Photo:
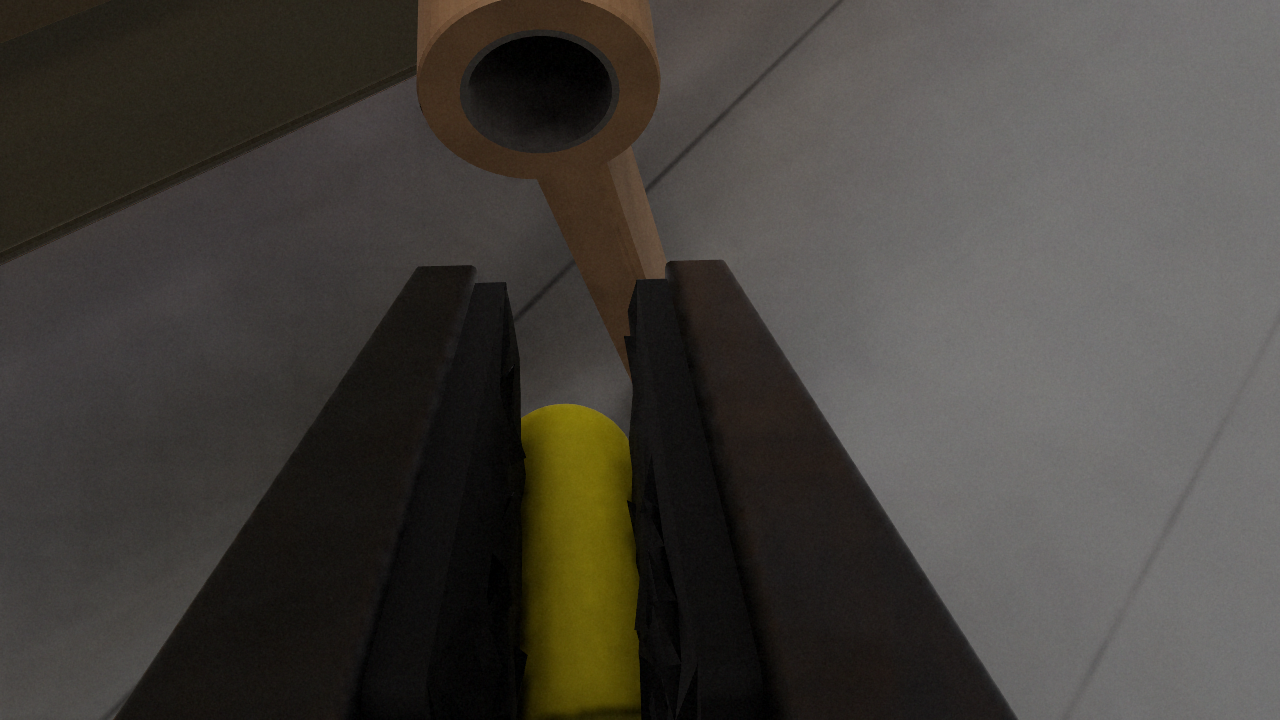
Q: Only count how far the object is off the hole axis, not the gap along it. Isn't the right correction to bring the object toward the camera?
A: Yes

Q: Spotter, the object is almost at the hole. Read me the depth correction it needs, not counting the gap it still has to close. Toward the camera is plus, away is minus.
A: +3.7 mm

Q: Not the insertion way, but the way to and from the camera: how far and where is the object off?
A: 3.7 mm too far from the camera

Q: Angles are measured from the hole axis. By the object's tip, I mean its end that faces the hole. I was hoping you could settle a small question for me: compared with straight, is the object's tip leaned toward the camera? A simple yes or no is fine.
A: Yes

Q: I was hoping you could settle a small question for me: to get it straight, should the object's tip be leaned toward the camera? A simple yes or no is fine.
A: No

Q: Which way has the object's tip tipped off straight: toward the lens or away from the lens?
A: Toward the lens, by 3°.

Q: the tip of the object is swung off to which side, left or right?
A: left
